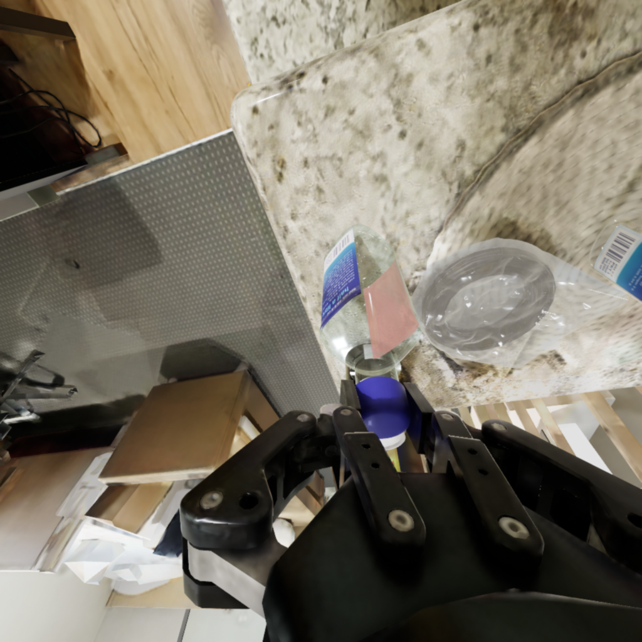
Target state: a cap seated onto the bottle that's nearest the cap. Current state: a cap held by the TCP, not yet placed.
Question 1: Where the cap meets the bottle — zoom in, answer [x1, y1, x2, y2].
[330, 340, 430, 440]
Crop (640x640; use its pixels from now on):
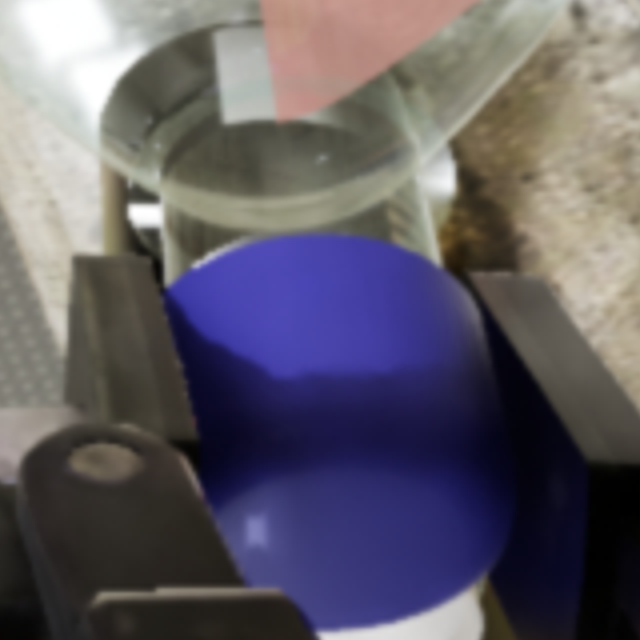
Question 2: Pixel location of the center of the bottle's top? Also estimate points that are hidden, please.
[307, 313]
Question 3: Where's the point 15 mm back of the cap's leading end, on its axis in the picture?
[329, 494]
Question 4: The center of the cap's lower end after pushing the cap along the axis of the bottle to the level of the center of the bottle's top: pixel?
[301, 316]
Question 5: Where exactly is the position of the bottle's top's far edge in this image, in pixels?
[319, 393]
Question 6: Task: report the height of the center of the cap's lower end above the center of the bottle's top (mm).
3.7
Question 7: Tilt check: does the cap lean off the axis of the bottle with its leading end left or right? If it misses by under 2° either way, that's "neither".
neither
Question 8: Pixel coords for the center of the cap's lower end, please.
[306, 350]
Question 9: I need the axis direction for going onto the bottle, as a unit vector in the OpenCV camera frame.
[0.04, -0.64, 0.77]
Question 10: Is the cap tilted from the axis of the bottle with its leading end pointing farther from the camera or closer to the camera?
Farther
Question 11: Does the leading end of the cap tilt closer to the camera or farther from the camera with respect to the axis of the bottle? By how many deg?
4° farther
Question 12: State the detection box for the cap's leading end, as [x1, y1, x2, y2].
[132, 230, 482, 457]
